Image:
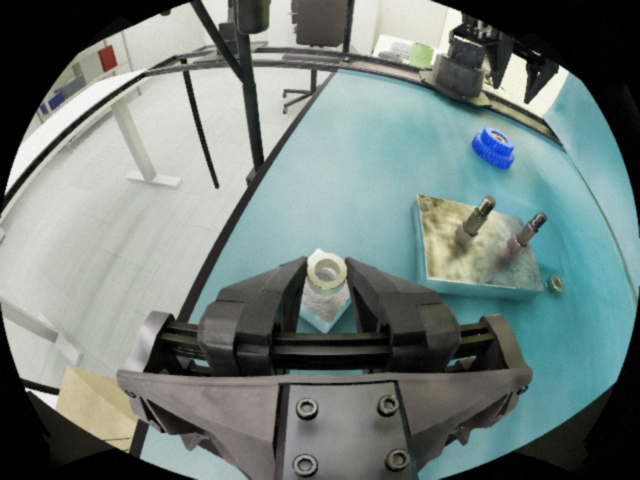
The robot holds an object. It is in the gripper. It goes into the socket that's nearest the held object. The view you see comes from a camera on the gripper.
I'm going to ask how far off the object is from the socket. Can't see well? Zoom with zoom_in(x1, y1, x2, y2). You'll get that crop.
zoom_in(270, 250, 370, 350)
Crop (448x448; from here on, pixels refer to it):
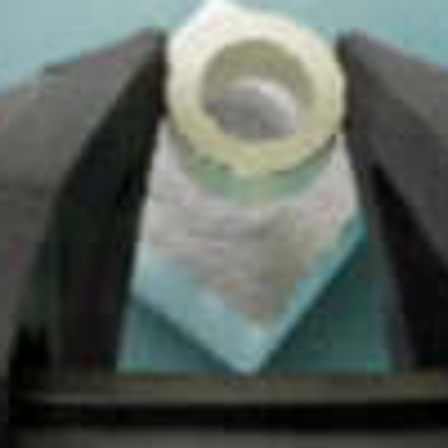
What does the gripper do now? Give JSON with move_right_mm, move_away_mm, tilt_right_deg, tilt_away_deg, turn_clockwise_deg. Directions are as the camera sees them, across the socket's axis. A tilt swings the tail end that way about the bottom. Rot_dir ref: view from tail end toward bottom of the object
{"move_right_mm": -4.2, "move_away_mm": 3.6, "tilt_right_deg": 0, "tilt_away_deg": 2, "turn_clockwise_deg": 0}
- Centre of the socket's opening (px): [220, 154]
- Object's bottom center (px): [251, 125]
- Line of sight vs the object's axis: 24.1°
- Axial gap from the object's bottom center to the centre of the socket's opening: 19.3 mm
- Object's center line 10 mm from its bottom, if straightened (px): [256, 93]
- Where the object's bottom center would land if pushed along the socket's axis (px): [243, 178]
